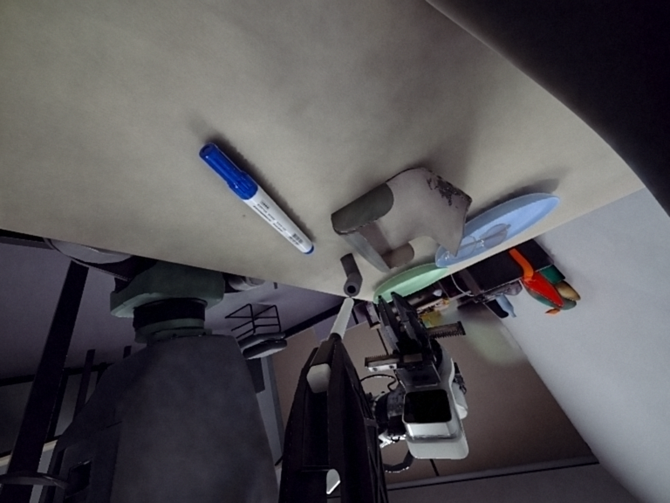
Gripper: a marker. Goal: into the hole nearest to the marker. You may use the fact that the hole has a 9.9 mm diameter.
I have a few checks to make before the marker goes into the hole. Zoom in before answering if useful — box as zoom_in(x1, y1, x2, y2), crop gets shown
zoom_in(310, 240, 410, 340)
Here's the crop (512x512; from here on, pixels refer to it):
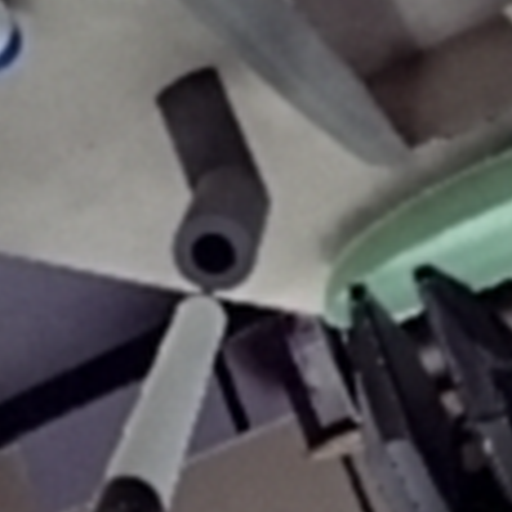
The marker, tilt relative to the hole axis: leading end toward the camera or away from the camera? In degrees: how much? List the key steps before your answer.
If it were straight, the marker would be seen about 28° from end-on
It's seen about 23° from end-on
Its rear end leans 28 - 23 = 5° toward the camera, so its leading end points away from the camera
Answer: Away, 5 degrees
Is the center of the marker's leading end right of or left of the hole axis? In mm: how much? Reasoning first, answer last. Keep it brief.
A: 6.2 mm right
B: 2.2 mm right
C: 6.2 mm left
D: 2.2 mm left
Leading end at x=205, y=307, hole at x=213, y=254
Gap along the axis ≈ 23.4 mm
Pushed straight in, it lands at x=222, y=258
Its miss has a component of 10.1 px right
Scale that way ≈ 4.53 px/mm
Offset = 10.1 / 4.53 = 2.2 mm
Answer: B
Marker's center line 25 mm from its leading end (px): x=185, y=360
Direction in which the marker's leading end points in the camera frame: [0.21, -0.14, 0.97]
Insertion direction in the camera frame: [0.23, -0.23, 0.95]
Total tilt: 6 degrees
